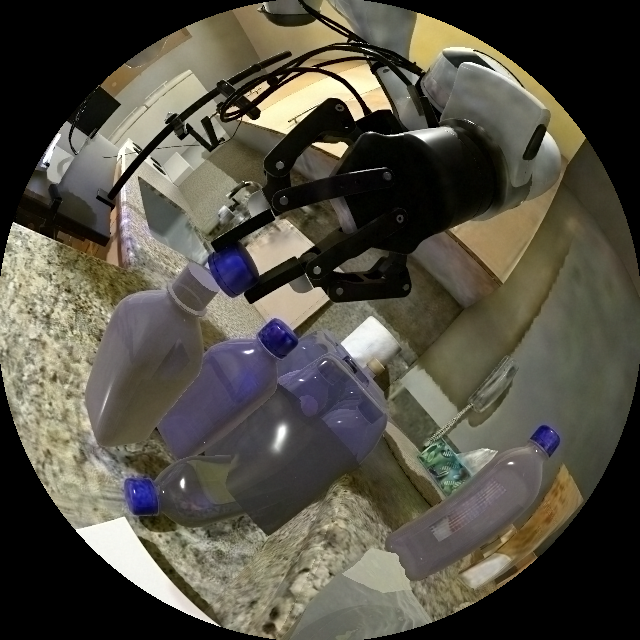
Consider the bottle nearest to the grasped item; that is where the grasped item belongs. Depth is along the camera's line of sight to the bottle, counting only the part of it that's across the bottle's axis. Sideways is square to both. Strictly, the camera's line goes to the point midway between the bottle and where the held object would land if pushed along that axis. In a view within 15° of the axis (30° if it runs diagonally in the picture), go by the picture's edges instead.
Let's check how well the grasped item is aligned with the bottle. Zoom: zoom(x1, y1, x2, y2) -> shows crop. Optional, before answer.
zoom(160, 220, 270, 330)
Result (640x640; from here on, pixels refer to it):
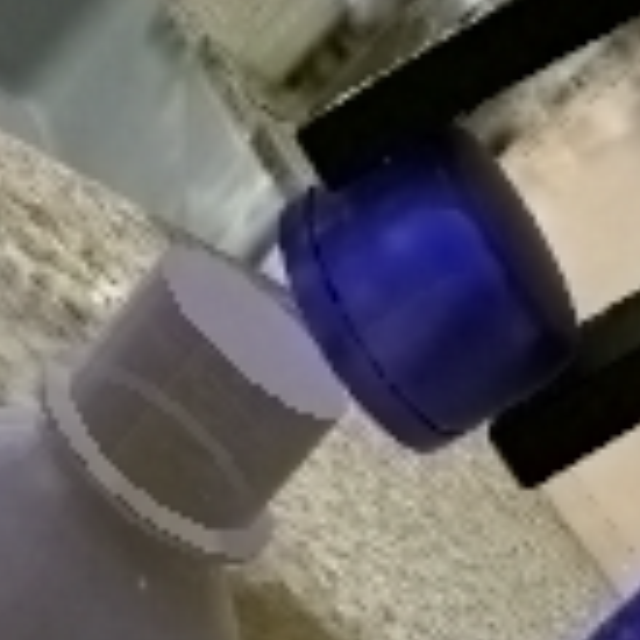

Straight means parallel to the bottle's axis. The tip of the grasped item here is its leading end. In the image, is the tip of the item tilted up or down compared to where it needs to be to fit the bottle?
up

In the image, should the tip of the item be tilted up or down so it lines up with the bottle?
down

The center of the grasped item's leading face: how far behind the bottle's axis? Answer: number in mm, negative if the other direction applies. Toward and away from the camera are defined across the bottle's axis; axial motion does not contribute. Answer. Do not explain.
1.7

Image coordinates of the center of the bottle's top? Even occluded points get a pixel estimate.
[256, 330]

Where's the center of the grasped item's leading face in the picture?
[364, 325]

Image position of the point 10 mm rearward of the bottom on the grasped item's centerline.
[442, 276]

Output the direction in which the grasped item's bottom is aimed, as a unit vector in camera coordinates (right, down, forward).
[-0.88, 0.46, 0.03]

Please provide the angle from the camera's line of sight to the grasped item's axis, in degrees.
71.8

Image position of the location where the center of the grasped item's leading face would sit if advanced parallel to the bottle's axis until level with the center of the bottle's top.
[316, 378]
